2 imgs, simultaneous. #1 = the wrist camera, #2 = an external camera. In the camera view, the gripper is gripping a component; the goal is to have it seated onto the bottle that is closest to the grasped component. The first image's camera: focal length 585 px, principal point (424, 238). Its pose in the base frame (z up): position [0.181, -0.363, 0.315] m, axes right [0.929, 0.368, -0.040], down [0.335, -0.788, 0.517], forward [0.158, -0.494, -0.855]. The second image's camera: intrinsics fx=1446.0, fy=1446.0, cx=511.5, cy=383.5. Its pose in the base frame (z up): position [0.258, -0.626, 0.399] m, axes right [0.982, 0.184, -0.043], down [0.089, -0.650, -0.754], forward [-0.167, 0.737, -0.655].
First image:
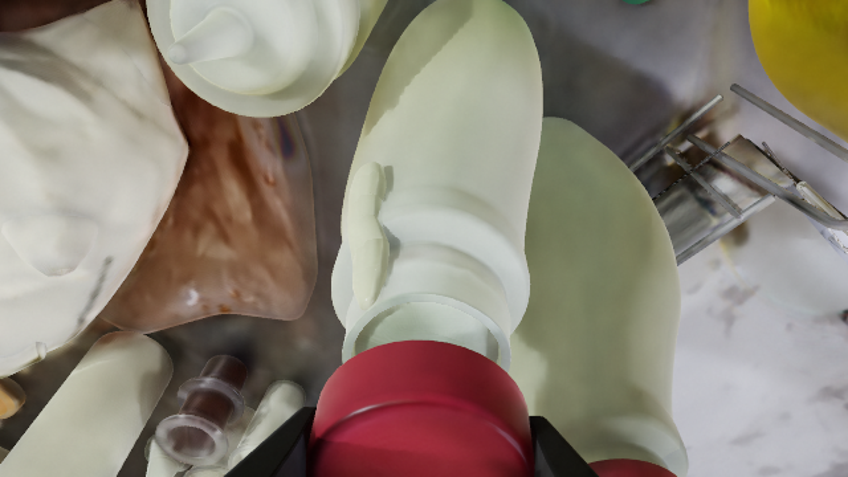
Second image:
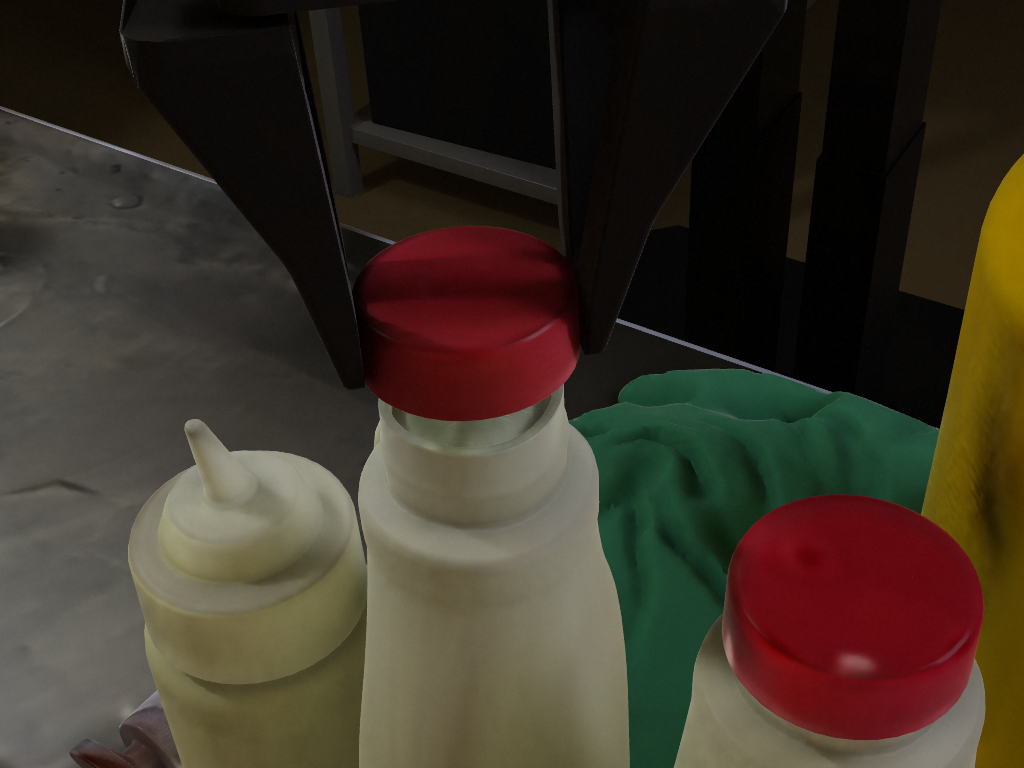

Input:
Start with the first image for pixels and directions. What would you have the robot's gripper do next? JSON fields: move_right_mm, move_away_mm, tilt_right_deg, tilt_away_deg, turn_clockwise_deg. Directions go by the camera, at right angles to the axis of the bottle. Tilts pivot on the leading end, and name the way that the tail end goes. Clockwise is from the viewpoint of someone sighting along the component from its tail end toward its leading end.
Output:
{"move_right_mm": -0.5, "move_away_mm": -3.5, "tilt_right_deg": 0, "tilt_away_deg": 2, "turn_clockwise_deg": 0}
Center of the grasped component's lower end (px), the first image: (422, 422)
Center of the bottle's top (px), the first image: (423, 361)
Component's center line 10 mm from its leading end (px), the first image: (419, 467)
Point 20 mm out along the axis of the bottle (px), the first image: (418, 444)
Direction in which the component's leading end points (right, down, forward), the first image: [0.04, -0.49, 0.87]
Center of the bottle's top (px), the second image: (467, 389)
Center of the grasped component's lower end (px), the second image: (468, 349)
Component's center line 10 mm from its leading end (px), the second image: (464, 301)
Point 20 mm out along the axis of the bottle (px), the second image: (460, 300)
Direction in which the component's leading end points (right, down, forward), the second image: [0.05, 0.78, 0.63]
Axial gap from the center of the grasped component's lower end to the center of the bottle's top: 12 mm
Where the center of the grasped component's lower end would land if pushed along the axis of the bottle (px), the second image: (472, 402)
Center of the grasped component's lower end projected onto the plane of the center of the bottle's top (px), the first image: (424, 374)
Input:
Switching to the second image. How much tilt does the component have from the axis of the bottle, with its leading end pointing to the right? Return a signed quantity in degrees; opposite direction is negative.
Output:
0
